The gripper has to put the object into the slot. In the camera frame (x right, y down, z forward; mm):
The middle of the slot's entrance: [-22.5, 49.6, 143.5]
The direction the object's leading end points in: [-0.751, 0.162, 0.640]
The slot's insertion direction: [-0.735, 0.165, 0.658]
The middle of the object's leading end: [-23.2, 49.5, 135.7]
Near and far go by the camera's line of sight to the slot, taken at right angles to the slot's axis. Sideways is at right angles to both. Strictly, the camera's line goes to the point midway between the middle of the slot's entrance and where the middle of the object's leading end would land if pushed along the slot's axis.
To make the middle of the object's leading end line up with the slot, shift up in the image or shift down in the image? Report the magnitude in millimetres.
2.6 mm up
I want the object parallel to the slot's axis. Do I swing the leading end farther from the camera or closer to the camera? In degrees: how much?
1° farther
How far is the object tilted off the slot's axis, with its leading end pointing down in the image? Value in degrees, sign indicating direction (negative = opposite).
0
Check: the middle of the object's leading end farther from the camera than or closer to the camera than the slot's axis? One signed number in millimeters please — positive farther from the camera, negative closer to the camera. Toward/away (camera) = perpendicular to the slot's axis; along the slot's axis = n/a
-5.6
